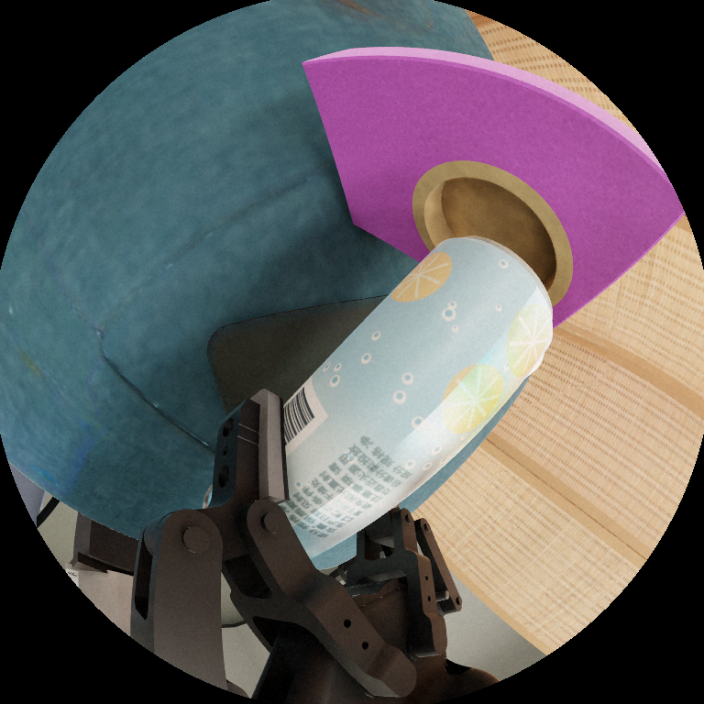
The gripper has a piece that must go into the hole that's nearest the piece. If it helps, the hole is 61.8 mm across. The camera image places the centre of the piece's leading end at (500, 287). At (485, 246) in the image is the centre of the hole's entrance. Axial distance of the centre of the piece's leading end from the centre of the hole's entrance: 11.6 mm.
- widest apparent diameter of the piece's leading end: 128 px
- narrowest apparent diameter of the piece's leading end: 61 px
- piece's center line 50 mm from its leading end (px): (412, 382)
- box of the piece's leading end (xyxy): [452, 234, 553, 333]
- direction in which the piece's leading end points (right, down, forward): [0.70, -0.71, -0.08]
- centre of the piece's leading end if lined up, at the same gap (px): (472, 262)
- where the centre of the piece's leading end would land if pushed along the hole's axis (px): (512, 269)

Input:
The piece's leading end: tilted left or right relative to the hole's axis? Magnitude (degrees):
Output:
right, 4°

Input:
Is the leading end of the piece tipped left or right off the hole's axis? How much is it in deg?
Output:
right, 4°

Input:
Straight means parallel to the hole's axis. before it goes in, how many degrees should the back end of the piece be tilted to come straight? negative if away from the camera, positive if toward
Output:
+8°
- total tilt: 9°
